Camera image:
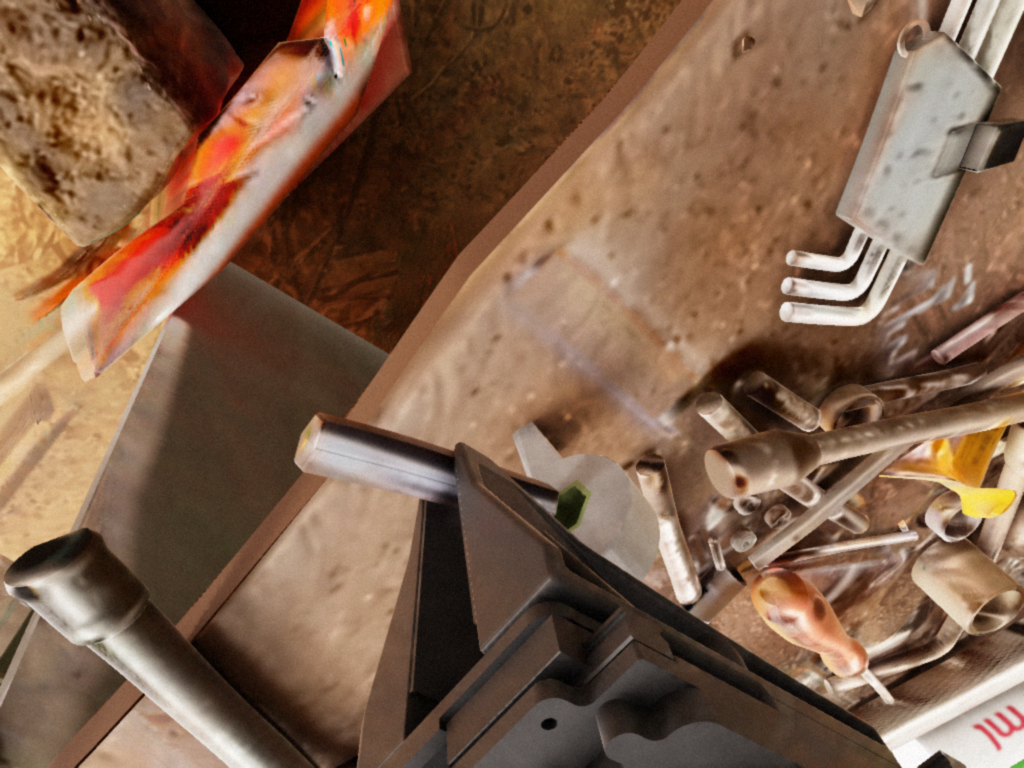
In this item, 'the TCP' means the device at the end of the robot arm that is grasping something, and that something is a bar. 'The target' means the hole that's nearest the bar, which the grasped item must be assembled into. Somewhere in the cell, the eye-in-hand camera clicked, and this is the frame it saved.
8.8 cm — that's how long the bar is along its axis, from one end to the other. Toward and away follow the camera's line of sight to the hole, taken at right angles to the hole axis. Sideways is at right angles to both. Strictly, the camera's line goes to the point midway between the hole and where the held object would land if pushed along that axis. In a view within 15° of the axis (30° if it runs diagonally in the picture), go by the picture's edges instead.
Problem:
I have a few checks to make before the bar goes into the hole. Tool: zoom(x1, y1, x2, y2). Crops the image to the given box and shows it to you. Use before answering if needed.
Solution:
zoom(500, 450, 630, 580)
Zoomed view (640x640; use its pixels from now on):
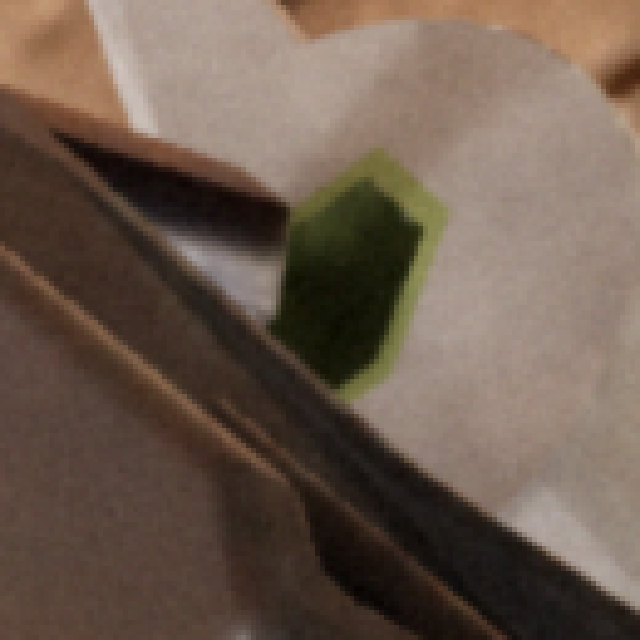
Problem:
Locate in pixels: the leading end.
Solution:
(235, 280)
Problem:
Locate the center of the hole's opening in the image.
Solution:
(313, 307)
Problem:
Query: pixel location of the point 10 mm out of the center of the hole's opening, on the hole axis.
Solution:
(236, 223)
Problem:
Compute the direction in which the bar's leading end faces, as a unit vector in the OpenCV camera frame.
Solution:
[0.68, 0.30, 0.67]
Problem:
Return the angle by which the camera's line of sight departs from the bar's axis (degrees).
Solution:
41°
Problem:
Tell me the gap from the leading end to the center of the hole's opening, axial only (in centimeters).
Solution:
0.25 cm
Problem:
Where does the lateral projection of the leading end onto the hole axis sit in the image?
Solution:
(294, 286)
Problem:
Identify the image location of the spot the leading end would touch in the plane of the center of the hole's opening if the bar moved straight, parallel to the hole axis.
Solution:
(254, 300)
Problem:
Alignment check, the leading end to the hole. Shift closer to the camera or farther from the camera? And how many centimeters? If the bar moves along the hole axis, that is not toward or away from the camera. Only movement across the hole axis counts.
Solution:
closer, 0.43 cm
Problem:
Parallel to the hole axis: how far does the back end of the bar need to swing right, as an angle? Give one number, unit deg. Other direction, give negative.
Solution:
+20
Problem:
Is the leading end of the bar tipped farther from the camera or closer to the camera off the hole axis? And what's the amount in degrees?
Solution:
farther, 11°
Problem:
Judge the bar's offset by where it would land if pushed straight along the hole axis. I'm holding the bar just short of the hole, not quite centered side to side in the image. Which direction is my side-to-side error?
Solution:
Leftward.
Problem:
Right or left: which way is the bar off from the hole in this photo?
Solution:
It's off to the left.
